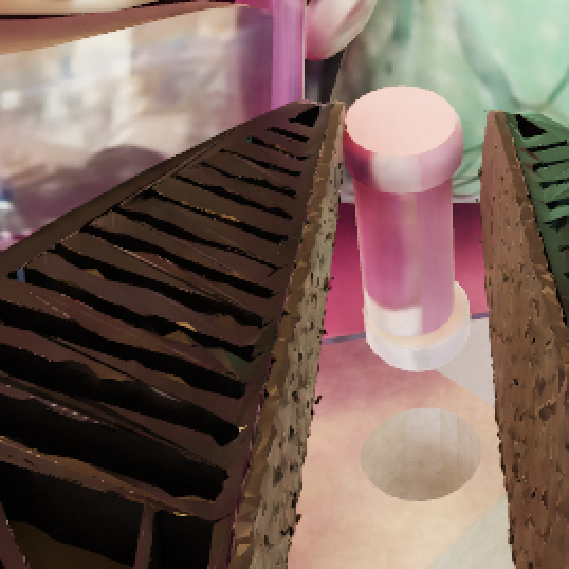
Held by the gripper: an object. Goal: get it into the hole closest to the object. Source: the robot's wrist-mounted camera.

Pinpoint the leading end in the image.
[417, 333]

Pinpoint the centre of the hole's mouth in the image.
[421, 452]

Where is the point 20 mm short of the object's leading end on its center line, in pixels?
[417, 212]

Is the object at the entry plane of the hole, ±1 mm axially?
no

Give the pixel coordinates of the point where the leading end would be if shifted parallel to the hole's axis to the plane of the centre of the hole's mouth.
[421, 449]

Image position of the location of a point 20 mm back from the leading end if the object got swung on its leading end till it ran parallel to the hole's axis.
[413, 197]

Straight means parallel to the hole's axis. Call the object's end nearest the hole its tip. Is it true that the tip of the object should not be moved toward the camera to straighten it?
No

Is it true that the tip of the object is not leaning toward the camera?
Yes

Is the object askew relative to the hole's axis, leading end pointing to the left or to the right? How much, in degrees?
1° left

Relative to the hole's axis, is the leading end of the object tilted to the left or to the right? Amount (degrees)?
1° left
